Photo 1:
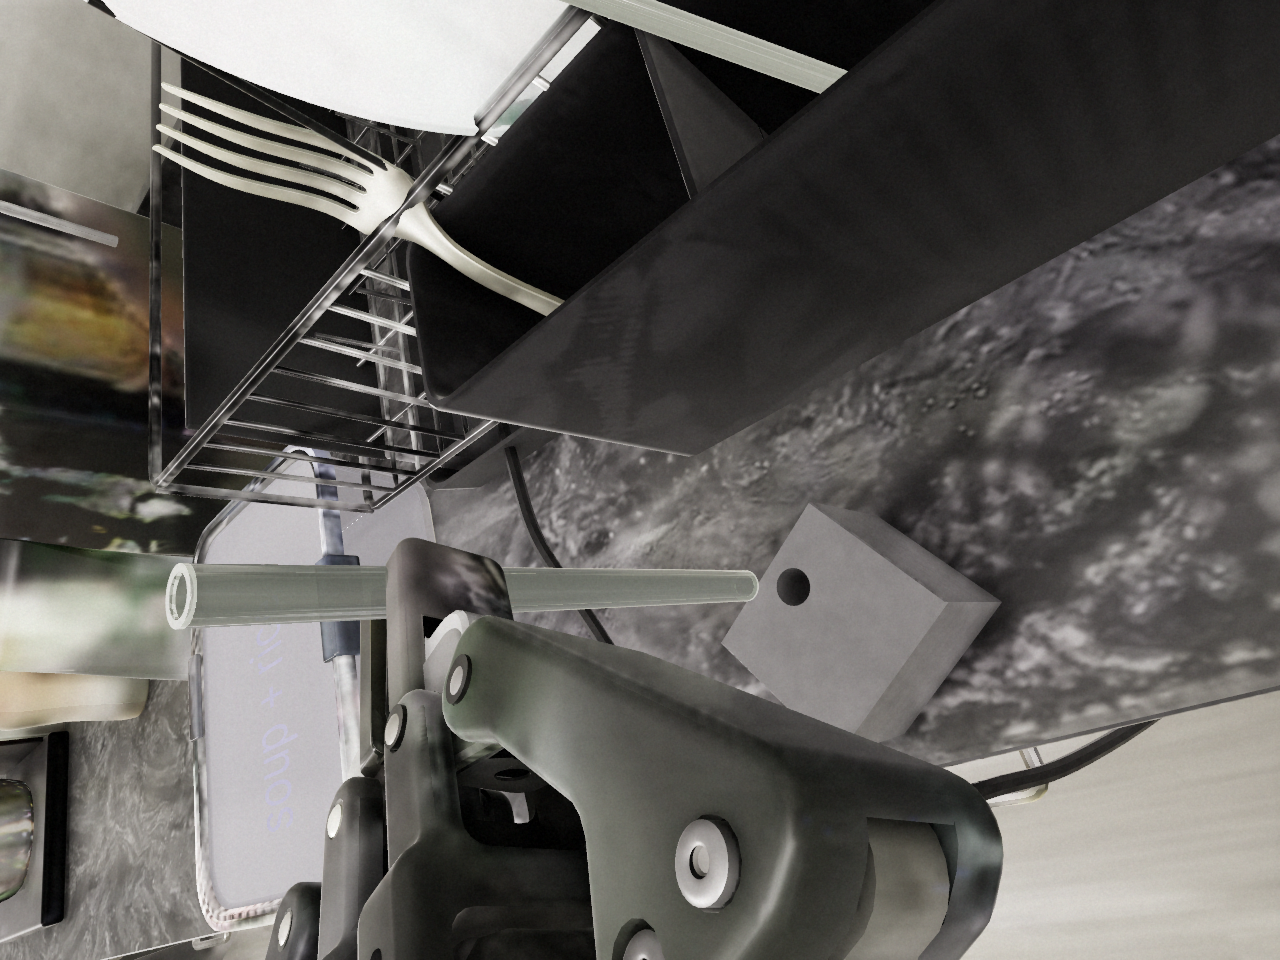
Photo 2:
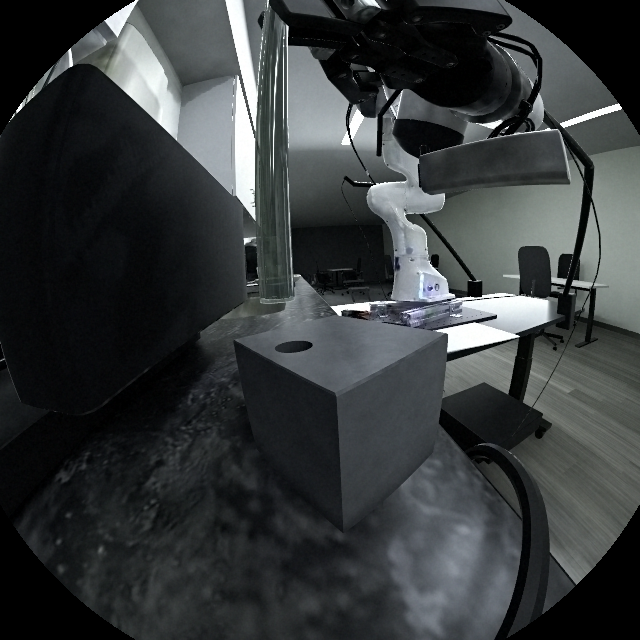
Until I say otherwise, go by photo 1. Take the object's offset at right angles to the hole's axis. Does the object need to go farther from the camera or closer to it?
Closer to the camera, by 8.1 mm.
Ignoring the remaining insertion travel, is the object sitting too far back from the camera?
Yes.
